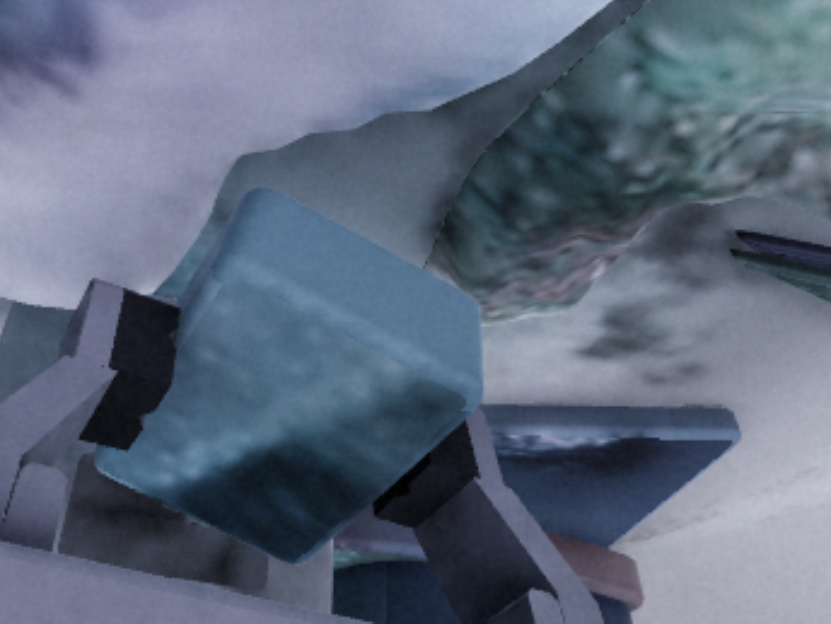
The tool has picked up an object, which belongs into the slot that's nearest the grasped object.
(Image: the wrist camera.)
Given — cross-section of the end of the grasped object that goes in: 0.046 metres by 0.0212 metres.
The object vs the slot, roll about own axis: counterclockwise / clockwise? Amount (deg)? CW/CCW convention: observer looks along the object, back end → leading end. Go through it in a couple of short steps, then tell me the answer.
Across its leading end, its midline runs from [110, 426] to [303, 522]
Matched to the slot, that would run from [103, 448] to [305, 499]
So it's rolled about 13° clockwise
Final answer: clockwise, 13°
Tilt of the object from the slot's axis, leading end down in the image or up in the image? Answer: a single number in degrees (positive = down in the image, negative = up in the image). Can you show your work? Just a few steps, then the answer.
Leading end at [208, 474]
50 mm back along its center line: [327, 325]
If it were straight, that would be at [296, 366]
The difference has a component of 50.6 px up in the image
At about 5.75 px/mm, that's 50.6 / 5.75 = 8.8 mm
Its back end leans asin(8.8 / 50) = 10° that way, so its leading end points down in the image
Final answer: 10
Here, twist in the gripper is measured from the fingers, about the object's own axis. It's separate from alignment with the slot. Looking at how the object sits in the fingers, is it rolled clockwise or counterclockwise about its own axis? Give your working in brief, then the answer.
Across its leading end, its midline runs from [110, 426] to [303, 522]
Square in the fingers, that would run from [103, 448] to [305, 499]
So it's rolled about 13° clockwise
Final answer: clockwise
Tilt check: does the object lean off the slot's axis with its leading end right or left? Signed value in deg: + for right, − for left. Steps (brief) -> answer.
Leading end at [208, 474]
50 mm back along its center line: [327, 325]
If it were straight, that would be at [296, 366]
The difference has a component of 35.6 px right
At about 5.98 px/mm, that's 35.6 / 5.98 = 6.0 mm
Its back end leans asin(6.0 / 50) = 7° that way, so its leading end points left
Final answer: -7
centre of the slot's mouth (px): [172, 520]
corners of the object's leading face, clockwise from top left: [130, 386], [312, 477], [294, 571], [88, 471]
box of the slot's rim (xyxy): [54, 451, 274, 592]
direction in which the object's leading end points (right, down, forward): [-0.45, 0.71, 0.54]
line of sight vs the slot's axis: 20°
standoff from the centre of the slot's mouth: 32.4 mm
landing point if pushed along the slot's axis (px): [170, 521]
